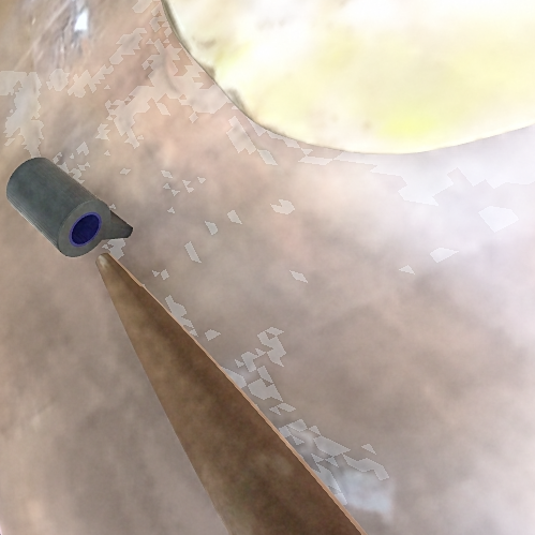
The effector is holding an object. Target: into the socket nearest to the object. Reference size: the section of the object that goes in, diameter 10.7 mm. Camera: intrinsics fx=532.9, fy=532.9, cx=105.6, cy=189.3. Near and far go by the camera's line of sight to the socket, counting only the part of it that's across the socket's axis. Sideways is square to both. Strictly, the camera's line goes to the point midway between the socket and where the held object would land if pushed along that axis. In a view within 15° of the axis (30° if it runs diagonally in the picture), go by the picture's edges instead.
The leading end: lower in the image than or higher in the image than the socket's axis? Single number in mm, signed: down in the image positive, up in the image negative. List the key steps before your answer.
Leading end at [102, 257], socket at [85, 229]
Gap along the axis ≈ 12.1 mm
Pushed straight in, it lands at [82, 239]
Its miss has a component of 9.7 px down in the image
Scale that way ≈ 2.76 px/mm
Offset = 9.7 / 2.76 = 3.5 mm
Answer: 3.5

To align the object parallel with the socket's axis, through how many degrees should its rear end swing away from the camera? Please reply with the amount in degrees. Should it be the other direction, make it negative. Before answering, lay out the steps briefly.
If it were straight, the object would be seen about 55° from end-on
It's seen about 51° from end-on
Its rear end leans 55 - 51 = 4° toward the camera, so its leading end points away from the camera
Answer: 4

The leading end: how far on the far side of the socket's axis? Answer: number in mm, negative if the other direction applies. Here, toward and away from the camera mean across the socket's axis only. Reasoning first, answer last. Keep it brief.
Leading end at [102, 257], socket at [85, 229]
Gap along the axis ≈ 12.1 mm
Pushed straight in, it lands at [82, 239]
Its miss has a component of 3.7 px away from the camera
Scale that way ≈ 1.7 px/mm
Offset = 3.7 / 1.7 = 2.2 mm
Answer: 2.2

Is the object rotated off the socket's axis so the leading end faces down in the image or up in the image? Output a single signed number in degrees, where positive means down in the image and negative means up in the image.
-11

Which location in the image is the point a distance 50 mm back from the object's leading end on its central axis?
[180, 370]

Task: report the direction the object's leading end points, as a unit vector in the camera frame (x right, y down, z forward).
[-0.45, -0.55, 0.70]

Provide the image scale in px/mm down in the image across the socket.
2.8

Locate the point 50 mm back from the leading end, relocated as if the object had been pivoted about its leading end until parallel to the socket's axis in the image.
[208, 351]

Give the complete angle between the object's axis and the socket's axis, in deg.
12 degrees
